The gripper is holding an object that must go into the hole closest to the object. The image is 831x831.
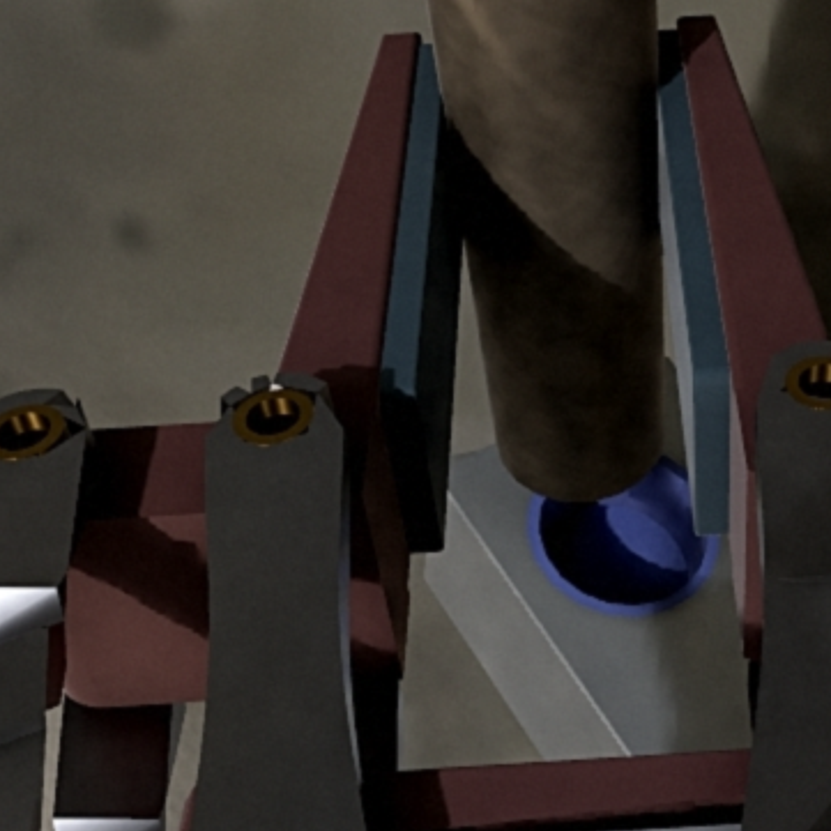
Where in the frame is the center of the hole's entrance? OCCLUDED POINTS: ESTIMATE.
x=624, y=527

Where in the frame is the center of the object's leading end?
x=581, y=439

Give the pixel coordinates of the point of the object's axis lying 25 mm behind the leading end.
x=571, y=325

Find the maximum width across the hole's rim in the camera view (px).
170

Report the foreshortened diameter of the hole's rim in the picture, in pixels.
147

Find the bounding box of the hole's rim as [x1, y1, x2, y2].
[539, 454, 707, 604]

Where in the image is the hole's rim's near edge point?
x=605, y=602

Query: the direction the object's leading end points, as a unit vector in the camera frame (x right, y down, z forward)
[0.03, 0.62, 0.79]

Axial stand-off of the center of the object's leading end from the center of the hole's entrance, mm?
18 mm

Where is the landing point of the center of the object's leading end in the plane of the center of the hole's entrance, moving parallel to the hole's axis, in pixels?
x=567, y=501

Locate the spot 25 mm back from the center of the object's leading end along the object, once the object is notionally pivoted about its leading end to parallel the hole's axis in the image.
x=605, y=335

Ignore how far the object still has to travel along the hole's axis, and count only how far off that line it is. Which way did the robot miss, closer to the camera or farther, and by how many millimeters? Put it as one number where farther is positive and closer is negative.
+2 mm

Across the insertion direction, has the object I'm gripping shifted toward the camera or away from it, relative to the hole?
It has shifted away from the camera.

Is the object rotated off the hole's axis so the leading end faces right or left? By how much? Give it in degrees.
10° right

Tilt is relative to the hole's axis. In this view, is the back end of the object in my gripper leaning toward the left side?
Yes

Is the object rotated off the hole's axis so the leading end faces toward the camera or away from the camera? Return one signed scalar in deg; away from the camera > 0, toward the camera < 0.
-1

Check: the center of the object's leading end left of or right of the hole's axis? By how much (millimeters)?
9 mm left

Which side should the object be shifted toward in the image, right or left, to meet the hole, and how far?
Right, 9 mm

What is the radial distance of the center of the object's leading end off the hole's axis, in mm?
9
